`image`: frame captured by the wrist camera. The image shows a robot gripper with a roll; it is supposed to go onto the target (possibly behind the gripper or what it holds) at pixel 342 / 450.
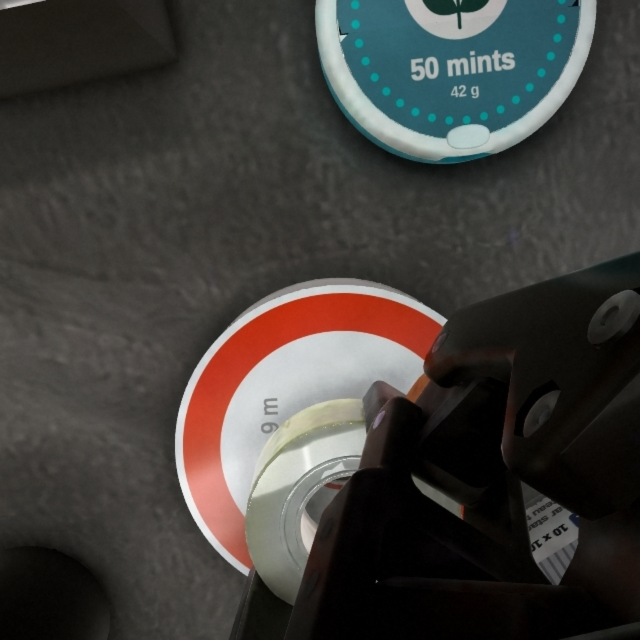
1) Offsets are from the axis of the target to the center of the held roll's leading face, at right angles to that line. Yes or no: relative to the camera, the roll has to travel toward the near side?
Yes
